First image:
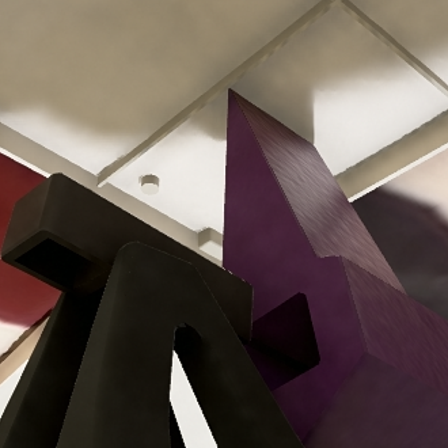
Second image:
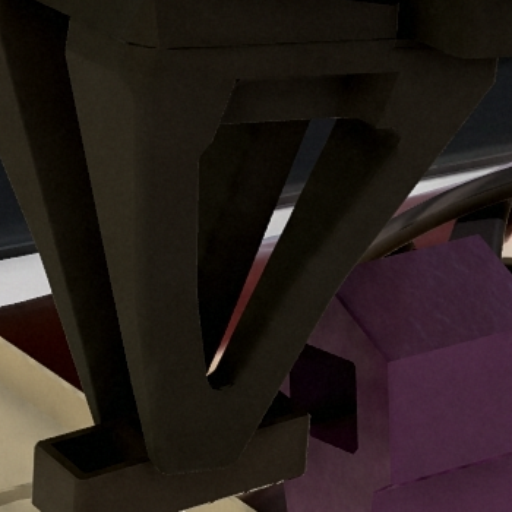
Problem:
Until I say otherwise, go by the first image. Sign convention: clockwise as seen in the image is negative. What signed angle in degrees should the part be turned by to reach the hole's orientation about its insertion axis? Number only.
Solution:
11.9
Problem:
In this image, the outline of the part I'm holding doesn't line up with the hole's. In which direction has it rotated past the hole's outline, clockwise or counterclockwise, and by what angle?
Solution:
Clockwise, 11.9°.
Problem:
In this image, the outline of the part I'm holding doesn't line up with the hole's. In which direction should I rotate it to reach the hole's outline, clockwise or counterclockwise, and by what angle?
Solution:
Counterclockwise, 11.9°.
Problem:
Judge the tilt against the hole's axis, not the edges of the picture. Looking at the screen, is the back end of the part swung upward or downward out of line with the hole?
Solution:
upward
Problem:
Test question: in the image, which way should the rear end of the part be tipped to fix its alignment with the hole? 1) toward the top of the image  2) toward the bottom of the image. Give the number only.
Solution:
2
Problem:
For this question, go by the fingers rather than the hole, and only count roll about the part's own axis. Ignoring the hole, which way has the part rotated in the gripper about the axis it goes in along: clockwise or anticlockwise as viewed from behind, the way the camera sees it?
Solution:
clockwise
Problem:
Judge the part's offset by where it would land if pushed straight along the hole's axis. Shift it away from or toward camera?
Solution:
Toward
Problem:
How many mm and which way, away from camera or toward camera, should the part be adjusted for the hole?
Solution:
3.4 mm toward the camera.
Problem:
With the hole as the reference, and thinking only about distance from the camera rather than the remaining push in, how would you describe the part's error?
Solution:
Further from the camera than the target
